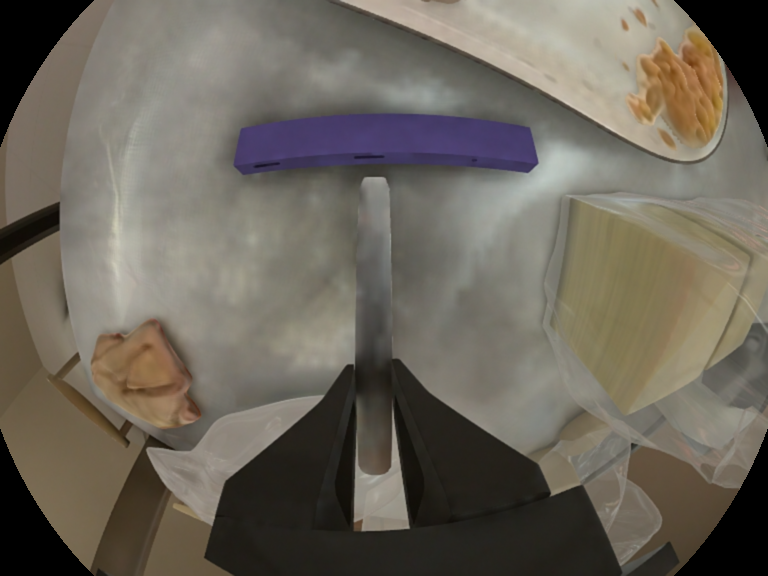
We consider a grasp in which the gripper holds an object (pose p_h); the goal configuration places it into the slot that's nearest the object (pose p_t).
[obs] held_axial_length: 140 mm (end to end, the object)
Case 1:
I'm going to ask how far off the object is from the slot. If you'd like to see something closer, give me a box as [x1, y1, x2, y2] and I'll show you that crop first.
[280, 130, 430, 280]
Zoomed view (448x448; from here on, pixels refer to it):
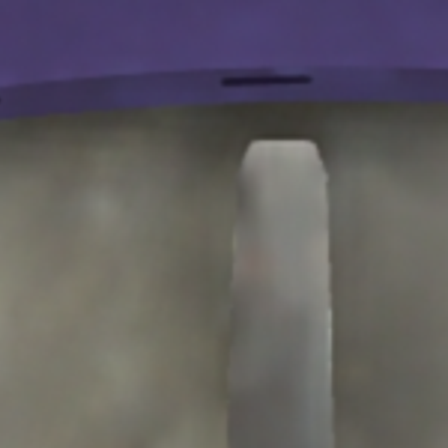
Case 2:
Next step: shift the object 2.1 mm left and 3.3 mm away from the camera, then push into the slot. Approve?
No. Swing the object's rear end 15 deg towards the camera, pivoting on its leading end. Then make that move, and slide it straight in.
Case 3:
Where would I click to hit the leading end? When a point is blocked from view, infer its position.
[282, 141]
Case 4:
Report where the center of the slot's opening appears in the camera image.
[265, 80]
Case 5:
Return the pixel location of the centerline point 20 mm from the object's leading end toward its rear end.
[280, 301]
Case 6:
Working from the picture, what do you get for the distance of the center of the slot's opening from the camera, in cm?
11.4 cm
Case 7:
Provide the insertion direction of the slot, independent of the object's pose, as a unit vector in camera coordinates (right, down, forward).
[-0.02, -1.00, 0.06]
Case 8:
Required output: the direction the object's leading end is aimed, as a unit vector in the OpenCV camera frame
[0.01, -0.98, -0.19]
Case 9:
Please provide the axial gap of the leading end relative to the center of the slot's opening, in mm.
10.8
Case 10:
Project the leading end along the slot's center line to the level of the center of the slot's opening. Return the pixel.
[281, 68]
